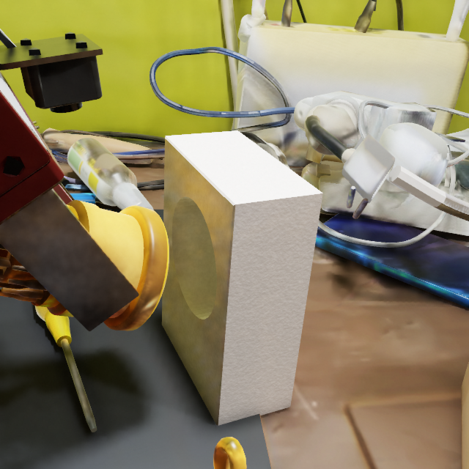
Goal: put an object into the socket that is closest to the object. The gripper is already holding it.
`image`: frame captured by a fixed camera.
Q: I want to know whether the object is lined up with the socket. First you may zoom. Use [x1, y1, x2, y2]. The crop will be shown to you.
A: [50, 140, 270, 360]
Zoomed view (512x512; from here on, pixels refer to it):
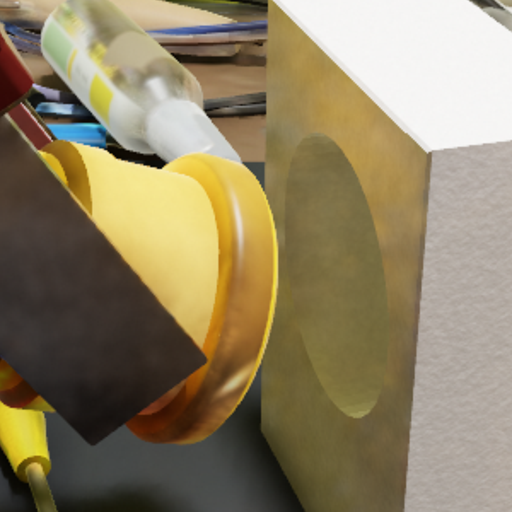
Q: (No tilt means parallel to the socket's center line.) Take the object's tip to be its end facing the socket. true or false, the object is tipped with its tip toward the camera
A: false
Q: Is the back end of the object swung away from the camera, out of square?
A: No
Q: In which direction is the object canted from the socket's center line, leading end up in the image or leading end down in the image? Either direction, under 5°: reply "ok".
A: down
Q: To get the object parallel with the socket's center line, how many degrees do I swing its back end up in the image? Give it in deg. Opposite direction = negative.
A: -17
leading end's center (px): [208, 301]
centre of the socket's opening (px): [331, 275]
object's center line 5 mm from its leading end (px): [186, 297]
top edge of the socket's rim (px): [309, 133]
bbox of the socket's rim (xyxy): [284, 132, 388, 416]
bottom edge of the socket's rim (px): [354, 417]
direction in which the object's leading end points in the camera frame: [0.79, 0.18, 0.58]
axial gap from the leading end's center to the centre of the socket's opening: 26.2 mm
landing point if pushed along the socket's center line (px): [333, 281]
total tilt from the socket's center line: 22°
